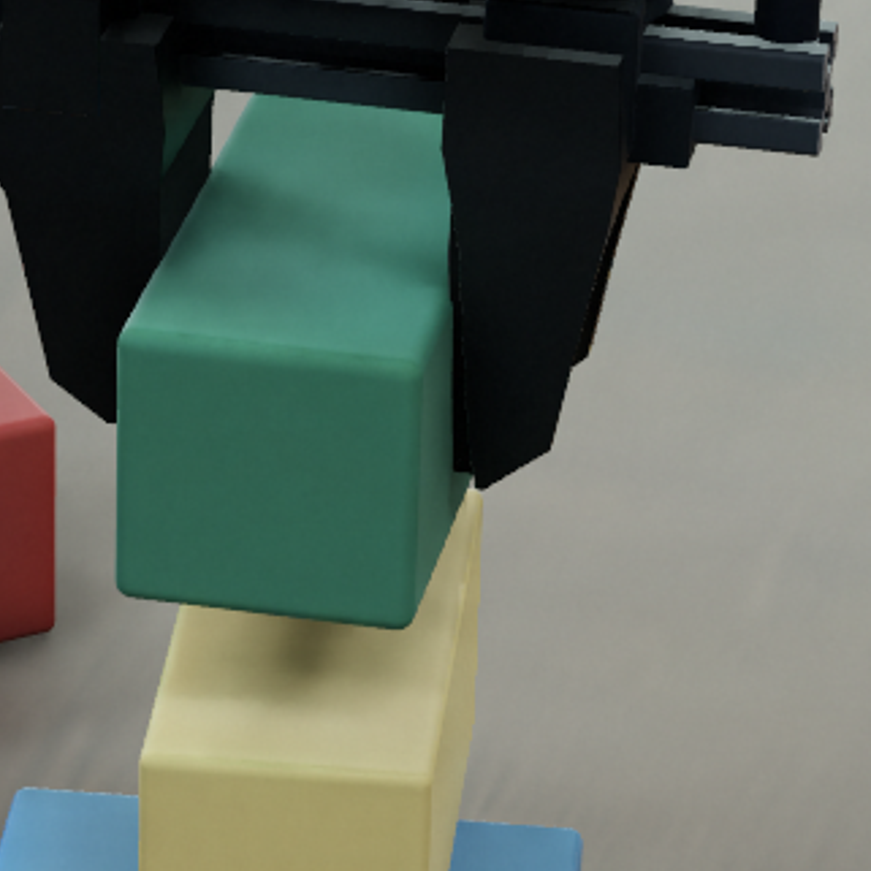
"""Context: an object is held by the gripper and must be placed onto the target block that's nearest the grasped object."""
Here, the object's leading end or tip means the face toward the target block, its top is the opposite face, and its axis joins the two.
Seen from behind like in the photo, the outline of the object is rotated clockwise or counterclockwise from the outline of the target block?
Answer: clockwise

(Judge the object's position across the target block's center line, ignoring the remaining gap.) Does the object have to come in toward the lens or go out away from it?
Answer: in

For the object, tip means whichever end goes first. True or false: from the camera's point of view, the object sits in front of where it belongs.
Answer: False
